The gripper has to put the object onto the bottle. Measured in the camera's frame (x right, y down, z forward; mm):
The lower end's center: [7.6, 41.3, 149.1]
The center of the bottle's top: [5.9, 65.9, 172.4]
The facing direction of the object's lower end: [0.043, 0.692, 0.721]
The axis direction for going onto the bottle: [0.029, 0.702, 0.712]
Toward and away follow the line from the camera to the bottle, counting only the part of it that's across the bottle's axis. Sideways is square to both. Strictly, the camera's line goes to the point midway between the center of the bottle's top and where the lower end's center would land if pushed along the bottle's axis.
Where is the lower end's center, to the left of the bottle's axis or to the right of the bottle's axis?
Right
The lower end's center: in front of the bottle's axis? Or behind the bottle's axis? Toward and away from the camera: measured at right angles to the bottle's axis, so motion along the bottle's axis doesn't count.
Behind
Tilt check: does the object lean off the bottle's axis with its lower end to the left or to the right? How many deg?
1° right
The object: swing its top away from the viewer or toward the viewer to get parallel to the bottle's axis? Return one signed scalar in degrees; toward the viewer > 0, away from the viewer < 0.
-1
